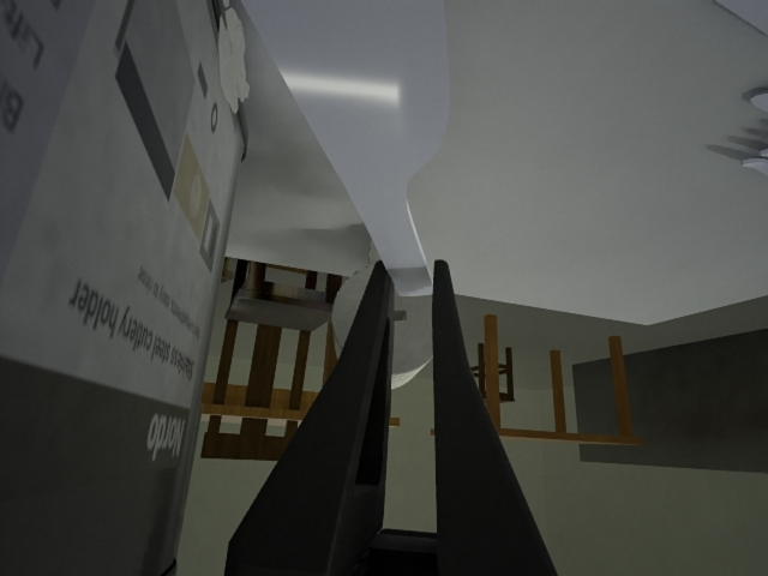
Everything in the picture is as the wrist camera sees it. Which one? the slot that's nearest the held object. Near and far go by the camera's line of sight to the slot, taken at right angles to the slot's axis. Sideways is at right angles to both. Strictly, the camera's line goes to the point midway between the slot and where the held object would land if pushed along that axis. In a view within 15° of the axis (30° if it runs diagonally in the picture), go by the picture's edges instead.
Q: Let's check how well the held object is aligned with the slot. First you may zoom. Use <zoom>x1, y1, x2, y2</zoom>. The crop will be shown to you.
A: <zoom>340, 220, 470, 350</zoom>
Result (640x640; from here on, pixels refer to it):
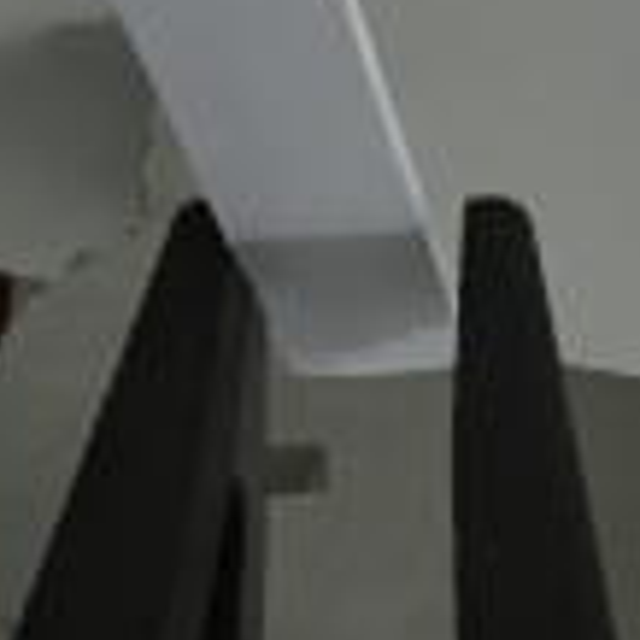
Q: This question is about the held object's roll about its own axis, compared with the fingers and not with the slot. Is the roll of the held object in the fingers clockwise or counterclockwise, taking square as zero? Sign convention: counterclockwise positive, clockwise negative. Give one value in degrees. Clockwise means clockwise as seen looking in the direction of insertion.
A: 5
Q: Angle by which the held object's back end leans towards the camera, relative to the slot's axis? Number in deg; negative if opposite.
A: 9
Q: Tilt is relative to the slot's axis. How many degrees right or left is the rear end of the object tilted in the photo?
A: 9° left.
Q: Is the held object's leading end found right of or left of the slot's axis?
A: Right
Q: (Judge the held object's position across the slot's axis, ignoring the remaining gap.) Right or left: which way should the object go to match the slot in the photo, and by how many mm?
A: Left, 6.4 mm
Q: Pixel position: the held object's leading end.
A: (380, 361)
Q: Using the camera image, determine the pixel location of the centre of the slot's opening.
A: (247, 472)
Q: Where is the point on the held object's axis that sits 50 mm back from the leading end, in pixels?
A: (316, 133)
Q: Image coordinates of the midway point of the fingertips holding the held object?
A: (360, 230)
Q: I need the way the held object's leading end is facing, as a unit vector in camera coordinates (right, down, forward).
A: [0.13, 0.23, 0.96]
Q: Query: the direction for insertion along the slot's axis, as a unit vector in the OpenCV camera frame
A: [-0.08, 0.32, 0.94]
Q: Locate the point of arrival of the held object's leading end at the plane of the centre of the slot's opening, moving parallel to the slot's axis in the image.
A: (311, 508)
